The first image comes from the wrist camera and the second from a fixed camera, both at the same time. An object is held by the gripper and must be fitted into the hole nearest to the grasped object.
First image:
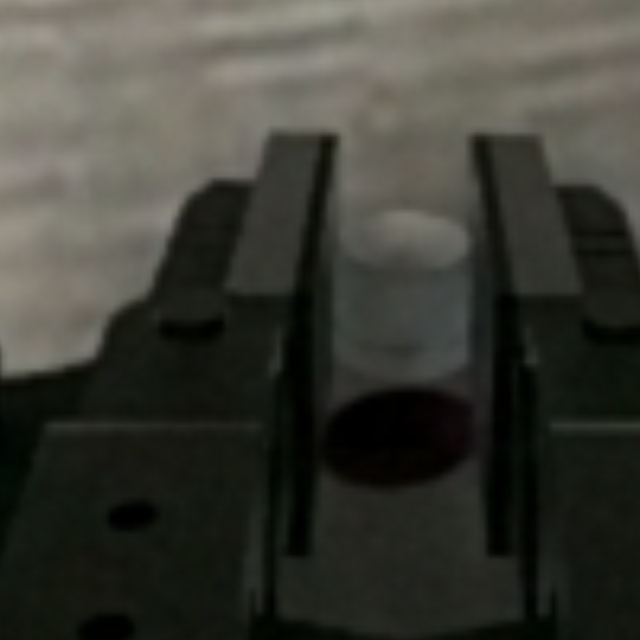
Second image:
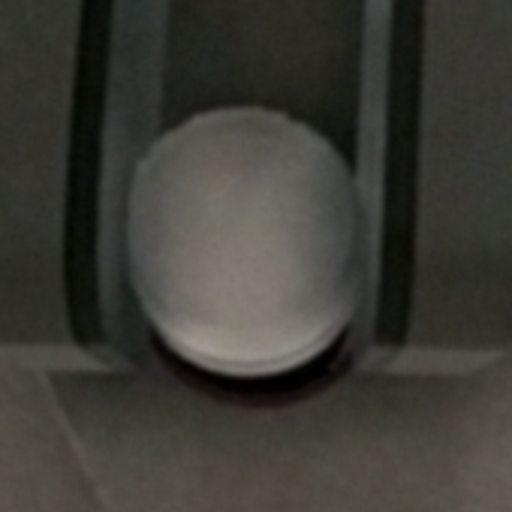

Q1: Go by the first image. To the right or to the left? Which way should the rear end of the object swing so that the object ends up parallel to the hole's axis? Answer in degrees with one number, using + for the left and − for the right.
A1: 7

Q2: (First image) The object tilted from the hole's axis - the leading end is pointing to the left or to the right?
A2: Left

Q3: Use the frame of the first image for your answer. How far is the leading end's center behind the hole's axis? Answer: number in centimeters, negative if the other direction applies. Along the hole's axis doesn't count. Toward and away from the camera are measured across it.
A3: 0.0

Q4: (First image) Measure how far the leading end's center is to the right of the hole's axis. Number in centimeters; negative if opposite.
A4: 0.2

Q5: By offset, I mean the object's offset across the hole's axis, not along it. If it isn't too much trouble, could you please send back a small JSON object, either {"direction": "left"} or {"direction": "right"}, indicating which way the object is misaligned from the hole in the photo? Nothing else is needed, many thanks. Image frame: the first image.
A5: {"direction": "right"}

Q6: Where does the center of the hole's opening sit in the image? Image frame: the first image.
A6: (397, 434)

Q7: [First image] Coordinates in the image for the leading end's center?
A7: (403, 341)

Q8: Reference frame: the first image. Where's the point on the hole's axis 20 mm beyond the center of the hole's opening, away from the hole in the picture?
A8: (374, 249)

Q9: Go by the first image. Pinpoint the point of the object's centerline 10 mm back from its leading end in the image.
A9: (405, 245)

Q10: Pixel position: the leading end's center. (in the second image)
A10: (248, 260)

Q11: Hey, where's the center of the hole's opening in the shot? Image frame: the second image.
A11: (258, 287)

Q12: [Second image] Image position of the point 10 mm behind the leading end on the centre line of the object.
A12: (242, 217)

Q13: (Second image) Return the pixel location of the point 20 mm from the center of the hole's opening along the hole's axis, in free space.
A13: (298, 204)

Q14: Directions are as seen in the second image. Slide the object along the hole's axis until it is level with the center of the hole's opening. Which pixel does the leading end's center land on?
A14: (234, 294)

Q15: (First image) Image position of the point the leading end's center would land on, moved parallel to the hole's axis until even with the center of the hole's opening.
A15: (413, 429)

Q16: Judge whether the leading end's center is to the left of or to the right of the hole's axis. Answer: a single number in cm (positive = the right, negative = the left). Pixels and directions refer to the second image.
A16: -0.2

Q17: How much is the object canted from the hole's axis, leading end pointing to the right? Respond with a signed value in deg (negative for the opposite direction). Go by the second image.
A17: 7

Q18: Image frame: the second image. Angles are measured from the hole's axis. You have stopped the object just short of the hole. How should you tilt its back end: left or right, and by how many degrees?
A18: Right, 7°
